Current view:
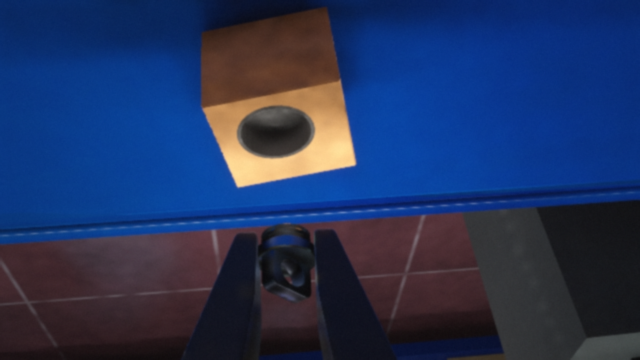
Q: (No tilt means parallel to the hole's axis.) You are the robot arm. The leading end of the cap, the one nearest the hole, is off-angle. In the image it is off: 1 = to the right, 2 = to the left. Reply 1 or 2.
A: 1

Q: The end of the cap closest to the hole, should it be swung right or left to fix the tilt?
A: It should be swung left.

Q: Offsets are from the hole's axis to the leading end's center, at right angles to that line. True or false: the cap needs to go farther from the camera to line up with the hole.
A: True
